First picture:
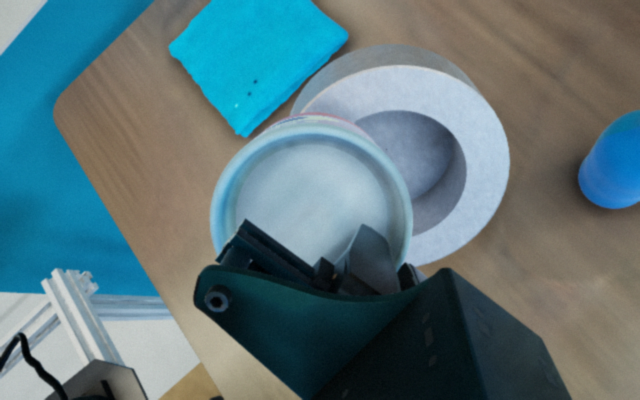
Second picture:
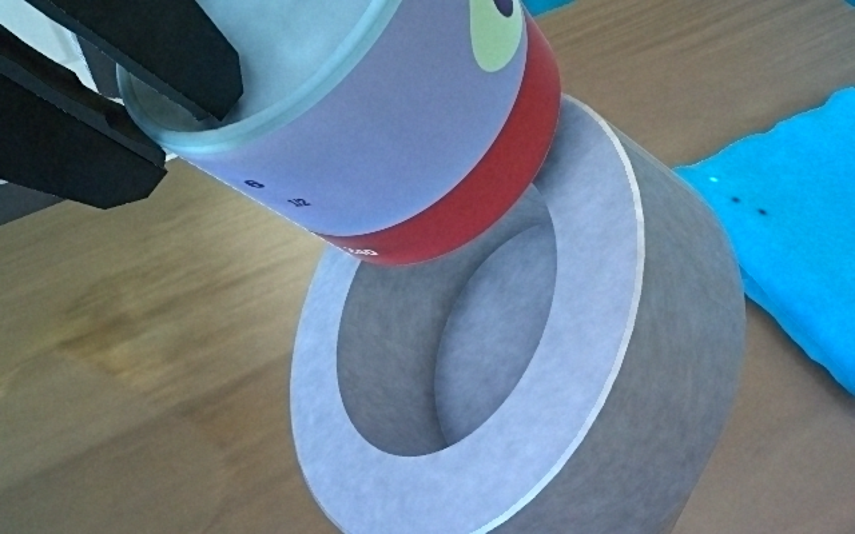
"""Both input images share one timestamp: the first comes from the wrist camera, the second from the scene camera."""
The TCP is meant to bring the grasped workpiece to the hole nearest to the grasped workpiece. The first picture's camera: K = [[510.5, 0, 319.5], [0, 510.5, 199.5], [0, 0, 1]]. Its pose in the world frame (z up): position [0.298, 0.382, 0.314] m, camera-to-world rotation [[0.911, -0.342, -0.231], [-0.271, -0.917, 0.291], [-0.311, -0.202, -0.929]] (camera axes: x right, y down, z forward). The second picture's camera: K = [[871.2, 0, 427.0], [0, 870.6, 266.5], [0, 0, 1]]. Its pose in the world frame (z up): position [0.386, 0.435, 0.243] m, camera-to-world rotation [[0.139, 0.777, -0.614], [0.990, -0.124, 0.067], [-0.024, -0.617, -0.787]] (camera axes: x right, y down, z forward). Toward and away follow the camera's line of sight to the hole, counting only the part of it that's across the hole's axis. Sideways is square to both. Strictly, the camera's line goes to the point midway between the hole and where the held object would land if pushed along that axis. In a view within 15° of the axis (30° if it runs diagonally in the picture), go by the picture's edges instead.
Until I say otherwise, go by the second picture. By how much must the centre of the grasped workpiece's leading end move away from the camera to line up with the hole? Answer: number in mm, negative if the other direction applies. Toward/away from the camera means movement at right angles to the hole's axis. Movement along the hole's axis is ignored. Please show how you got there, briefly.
The second picture: leading end at (426, 130), hole at (434, 302)
The first picture: leading end at (314, 186), hole at (392, 179)
Let g be the gap along the axis, d the offset away from the second picture's camera, and s the offset downward in the second picture
s ≈ -31.7 mm
In the second picture it looks 17.2 mm out along the axis: 0.78 g + 0.62 d + 0.07 s = 17.2
In the first picture it looks -33.1 mm across the axis (right is positive): -0.69 d + 0.72 s = -33.1
Solving: g = 13.1 mm, d = 14.9 mm
Final answer: -14.9
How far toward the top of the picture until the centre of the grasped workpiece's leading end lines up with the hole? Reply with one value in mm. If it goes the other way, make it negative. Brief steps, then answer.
Leading end at (426, 130), hole at (434, 302)
Gap along the axis ≈ 13.1 mm
Pushed straight in, it lands at (467, 156)
Its miss has a component of 144.5 px toward the top of the picture
Scale that way ≈ 4.56 px/mm
Offset = 144.5 / 4.56 = 31.7 mm
Final answer: -31.7
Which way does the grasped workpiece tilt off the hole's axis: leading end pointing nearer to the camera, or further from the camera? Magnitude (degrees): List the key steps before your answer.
If it were straight, the grasped workpiece would be seen about 57° from end-on
It's seen about 44° from end-on
Its back end leans 57 - 44 = 13° nearer to the camera, so its leading end points further from the camera
Final answer: 13 deg further
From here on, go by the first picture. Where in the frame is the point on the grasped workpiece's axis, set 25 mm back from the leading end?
(312, 201)
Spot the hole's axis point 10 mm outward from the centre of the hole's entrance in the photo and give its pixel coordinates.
(394, 190)
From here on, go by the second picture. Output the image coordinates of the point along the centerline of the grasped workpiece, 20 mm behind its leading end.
(374, 81)
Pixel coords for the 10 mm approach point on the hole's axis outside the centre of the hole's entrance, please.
(400, 287)
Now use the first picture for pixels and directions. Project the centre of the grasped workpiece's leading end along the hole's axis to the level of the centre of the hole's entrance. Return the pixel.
(315, 172)
